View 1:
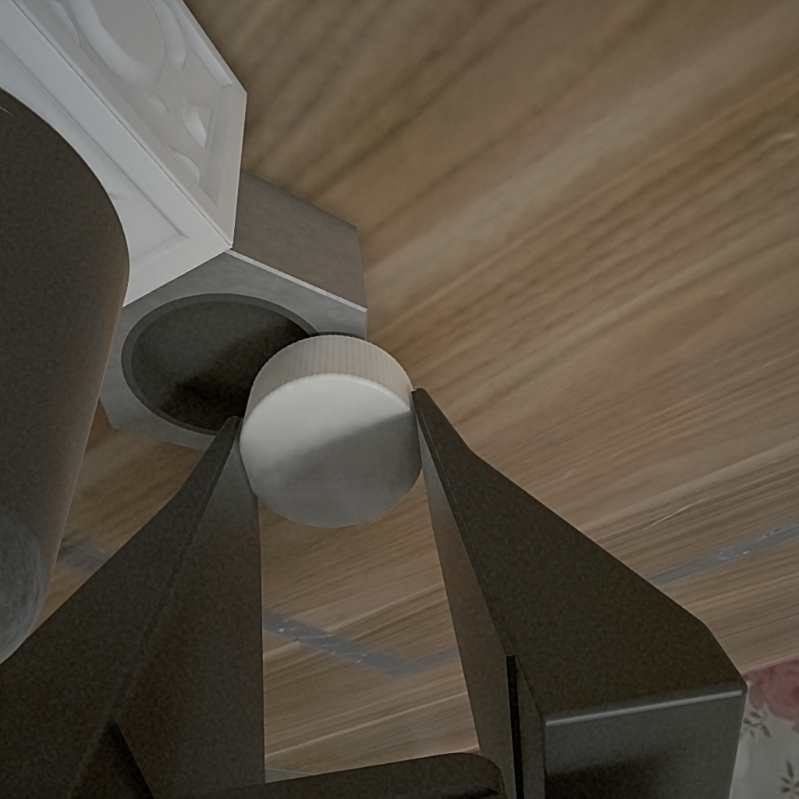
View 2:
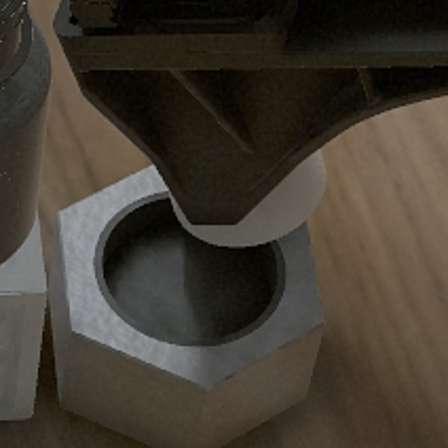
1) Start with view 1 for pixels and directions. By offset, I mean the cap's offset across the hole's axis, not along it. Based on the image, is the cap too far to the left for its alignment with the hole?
No
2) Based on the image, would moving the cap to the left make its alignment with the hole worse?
No
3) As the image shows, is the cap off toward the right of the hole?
Yes
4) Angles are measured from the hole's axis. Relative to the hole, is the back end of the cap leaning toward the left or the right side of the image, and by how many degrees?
Toward the left side, 4 degrees
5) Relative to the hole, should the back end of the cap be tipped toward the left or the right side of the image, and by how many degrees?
Toward the right side, 4 degrees
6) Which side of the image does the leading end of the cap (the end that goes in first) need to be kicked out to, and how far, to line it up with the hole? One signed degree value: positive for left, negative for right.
4°
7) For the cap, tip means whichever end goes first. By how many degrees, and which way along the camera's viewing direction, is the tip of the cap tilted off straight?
19° away from the camera
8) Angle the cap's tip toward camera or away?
toward
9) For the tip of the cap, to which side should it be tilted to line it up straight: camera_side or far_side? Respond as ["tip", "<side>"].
["tip", "camera_side"]
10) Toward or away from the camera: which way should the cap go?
Toward the camera
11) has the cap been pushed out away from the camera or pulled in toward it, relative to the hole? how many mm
pushed out away from the camera, 3.2 mm
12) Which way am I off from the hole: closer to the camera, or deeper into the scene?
Deeper into the scene.
